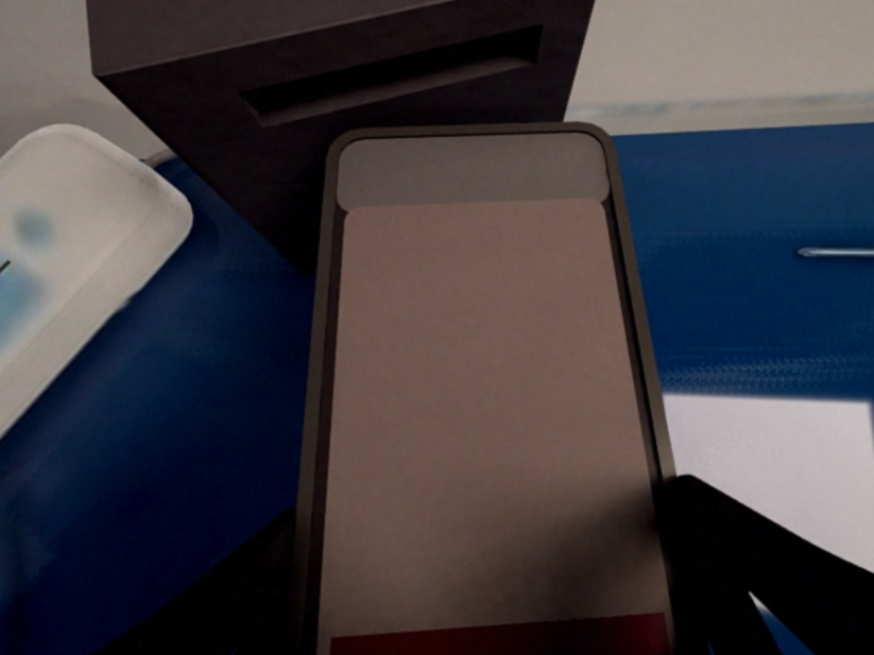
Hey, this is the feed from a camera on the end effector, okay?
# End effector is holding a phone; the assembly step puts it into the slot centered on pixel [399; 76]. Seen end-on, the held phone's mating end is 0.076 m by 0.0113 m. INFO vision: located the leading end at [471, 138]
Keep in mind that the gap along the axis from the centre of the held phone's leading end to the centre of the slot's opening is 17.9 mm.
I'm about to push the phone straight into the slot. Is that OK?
No. Tilt the phone's tail end 13° to the right and 7° away from the viewer, pivoting on its leading end. Shift the phone 13.7 mm to the left and 10.7 mm toward the viewer. Then guide it straight in.
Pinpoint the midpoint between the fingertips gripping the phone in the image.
[491, 516]
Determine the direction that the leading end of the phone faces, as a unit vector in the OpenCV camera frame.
[-0.06, -0.91, 0.40]
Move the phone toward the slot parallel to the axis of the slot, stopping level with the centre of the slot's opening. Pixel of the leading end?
[454, 86]
